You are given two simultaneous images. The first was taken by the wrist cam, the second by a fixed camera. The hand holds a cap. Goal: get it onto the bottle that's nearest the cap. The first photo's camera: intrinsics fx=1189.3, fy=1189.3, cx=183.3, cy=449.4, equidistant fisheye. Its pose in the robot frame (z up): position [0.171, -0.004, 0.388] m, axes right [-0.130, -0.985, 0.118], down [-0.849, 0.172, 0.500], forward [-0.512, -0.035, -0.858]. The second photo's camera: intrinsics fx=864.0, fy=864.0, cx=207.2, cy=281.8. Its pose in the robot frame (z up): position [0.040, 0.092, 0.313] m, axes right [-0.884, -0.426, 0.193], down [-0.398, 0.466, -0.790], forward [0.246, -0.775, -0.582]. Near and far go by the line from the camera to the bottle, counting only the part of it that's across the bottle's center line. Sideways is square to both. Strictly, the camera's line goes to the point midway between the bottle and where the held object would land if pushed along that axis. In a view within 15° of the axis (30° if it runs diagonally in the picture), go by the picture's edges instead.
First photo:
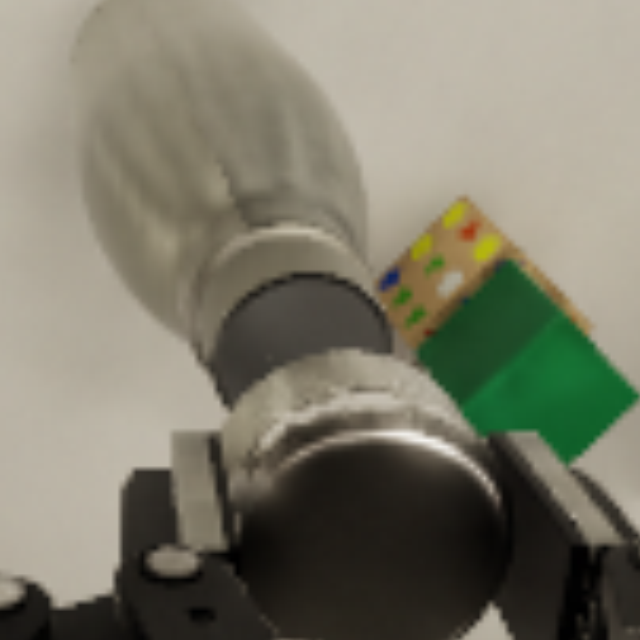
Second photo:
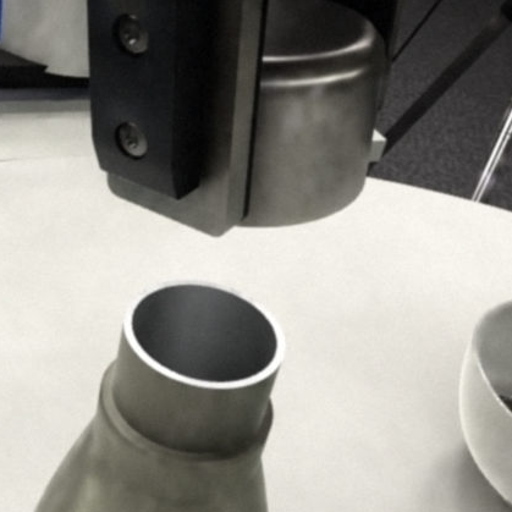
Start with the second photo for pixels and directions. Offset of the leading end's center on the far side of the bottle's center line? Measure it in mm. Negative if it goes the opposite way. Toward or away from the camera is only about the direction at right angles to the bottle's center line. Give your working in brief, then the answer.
The second photo: leading end at [246, 174], bottle at [205, 330]
The first photo: leading end at [339, 476], bottle at [303, 358]
Let g be the gap along the axis, d the offset away from the second photo's camera, and s the offset to the right in the second photo
s ≈ 0.3 mm
In the second photo it looks 27.0 mm out along the axis: 0.78 g + 0.62 d = 27.0
In the first photo it looks -2.6 mm across the axis (right is positive): 1.0 d - 0.02 s = -2.6
Solving: g = 36.7 mm, d = -2.6 mm
Answer: -2.6
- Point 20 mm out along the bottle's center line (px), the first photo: [329, 413]
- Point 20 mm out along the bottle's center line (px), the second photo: [226, 246]
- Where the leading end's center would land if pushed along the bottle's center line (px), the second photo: [204, 338]
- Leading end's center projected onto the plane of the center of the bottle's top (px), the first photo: [290, 366]
